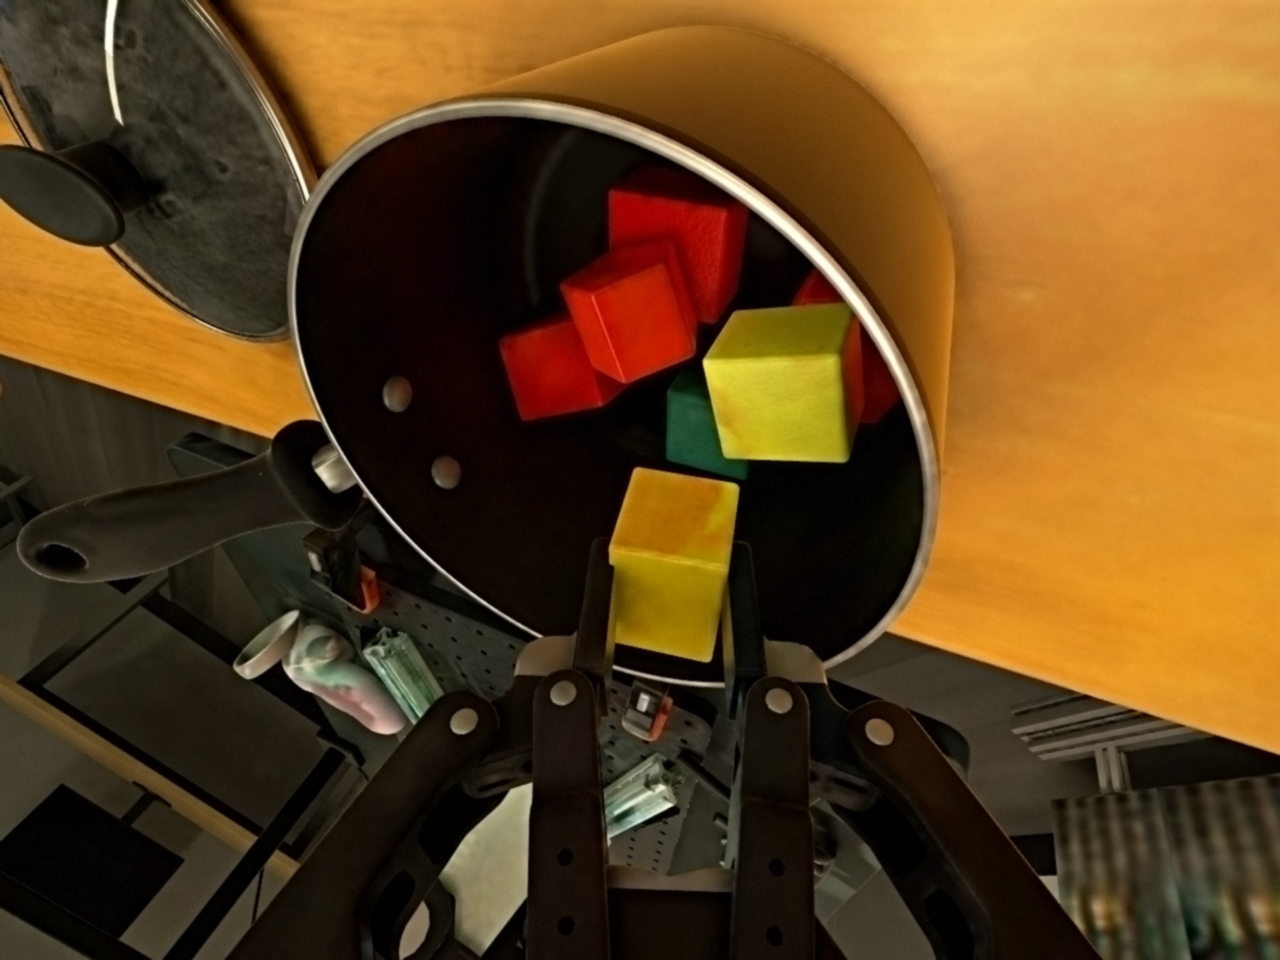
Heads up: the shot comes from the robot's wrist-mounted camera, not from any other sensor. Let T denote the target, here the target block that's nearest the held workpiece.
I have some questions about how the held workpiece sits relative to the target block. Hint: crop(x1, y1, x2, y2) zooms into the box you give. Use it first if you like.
crop(530, 240, 1000, 710)
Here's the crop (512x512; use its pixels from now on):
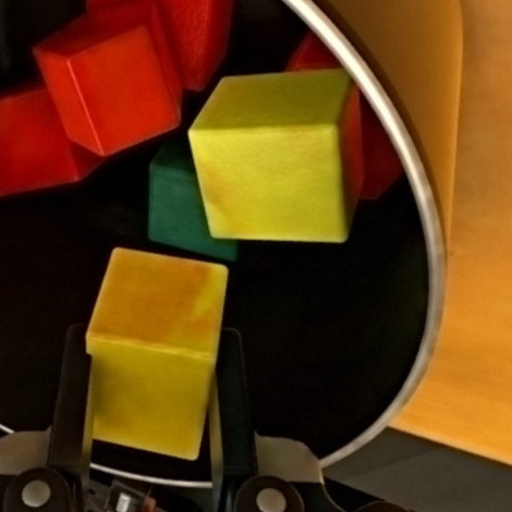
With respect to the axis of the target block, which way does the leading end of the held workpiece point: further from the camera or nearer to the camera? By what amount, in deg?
3 deg further
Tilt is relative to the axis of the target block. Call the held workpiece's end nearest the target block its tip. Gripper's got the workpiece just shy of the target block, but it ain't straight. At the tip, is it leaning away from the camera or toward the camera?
Away
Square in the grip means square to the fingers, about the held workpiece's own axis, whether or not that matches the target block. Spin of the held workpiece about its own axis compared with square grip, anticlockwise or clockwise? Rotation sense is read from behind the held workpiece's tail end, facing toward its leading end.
Clockwise
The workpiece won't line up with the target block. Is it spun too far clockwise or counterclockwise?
It's spun 2° too far clockwise.
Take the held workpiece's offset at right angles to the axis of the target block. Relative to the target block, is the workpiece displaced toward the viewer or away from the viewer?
Toward the viewer
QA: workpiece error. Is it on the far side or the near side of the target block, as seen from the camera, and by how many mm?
Near side, 12 mm
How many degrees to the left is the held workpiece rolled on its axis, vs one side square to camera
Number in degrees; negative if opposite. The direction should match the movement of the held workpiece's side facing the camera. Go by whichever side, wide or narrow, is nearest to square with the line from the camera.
4
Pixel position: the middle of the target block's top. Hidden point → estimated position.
(192, 215)
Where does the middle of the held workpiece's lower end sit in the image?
(164, 311)
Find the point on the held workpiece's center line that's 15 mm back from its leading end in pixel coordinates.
(155, 356)
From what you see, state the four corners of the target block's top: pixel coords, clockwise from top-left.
(148, 163), (246, 186), (235, 264), (146, 240)
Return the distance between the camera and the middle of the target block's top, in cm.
22.5 cm
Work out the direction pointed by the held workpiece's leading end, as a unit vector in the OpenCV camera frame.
[0.20, -0.66, 0.72]
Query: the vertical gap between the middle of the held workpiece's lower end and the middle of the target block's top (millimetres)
52
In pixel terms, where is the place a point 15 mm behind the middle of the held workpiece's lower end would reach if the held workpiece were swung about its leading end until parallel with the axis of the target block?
(143, 353)
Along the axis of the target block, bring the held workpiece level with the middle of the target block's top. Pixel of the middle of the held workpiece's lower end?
(222, 197)
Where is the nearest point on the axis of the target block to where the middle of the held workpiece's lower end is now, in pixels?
(132, 327)
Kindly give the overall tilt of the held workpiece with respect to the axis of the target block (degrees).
11
